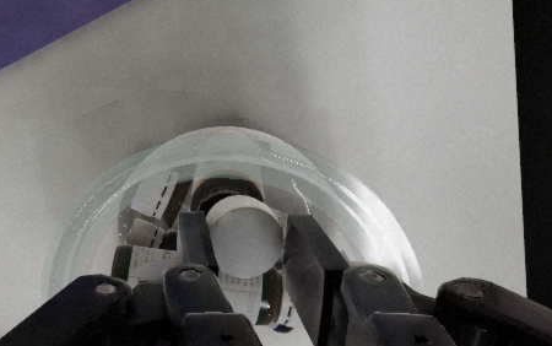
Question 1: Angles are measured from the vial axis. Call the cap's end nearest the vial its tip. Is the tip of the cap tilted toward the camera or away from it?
away
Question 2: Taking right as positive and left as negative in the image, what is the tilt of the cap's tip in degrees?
-8°
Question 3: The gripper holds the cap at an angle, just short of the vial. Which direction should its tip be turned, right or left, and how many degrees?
Right, 8 degrees
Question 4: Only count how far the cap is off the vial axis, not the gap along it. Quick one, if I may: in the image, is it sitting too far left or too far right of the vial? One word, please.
right
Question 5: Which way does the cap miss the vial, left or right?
right
